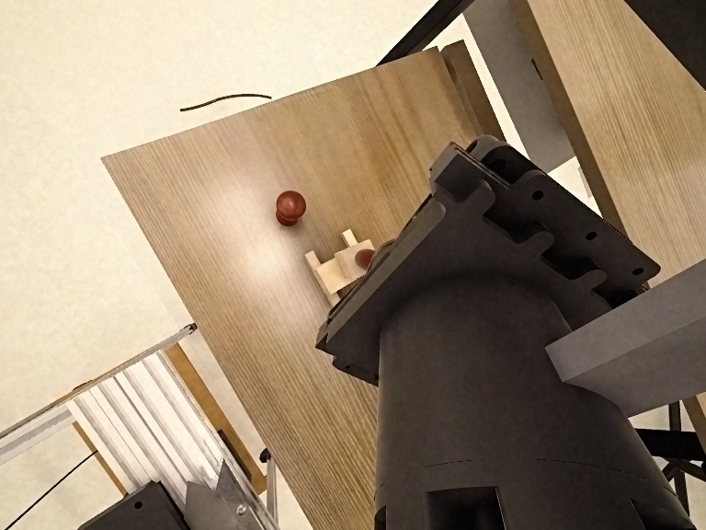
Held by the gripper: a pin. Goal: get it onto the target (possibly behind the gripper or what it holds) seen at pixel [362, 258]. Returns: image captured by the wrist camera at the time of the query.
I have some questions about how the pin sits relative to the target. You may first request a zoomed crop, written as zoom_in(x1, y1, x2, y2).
zoom_in(290, 210, 390, 310)
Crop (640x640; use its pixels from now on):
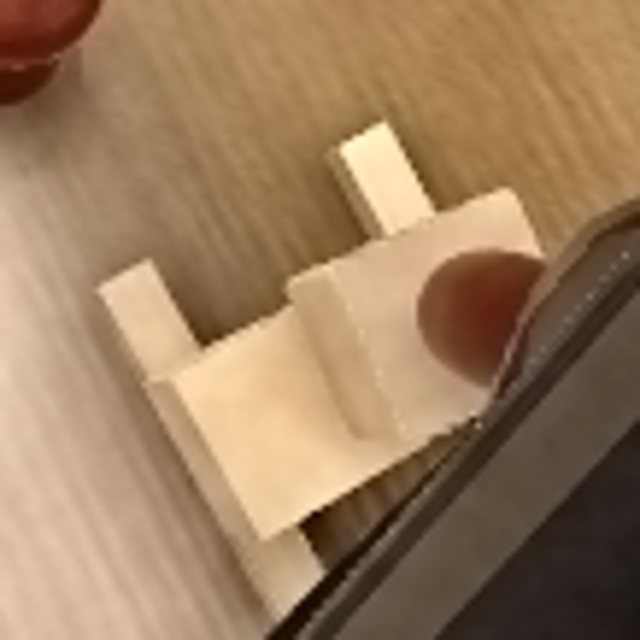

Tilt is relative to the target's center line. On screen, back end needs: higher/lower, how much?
Higher, 7.8°

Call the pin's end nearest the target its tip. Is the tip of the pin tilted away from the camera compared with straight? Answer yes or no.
yes
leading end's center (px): [472, 311]
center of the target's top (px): [463, 313]
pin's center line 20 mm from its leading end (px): [511, 324]
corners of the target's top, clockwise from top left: [328, 265], [517, 183], [592, 360], [408, 448]
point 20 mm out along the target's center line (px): [511, 304]
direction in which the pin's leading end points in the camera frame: [-0.22, -0.11, 0.97]

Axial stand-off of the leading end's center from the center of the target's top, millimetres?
Hard to tell at this size: about 0 to 21 mm. A closer look would settle it.
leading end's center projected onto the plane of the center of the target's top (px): [465, 312]
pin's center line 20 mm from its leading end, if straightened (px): [521, 301]
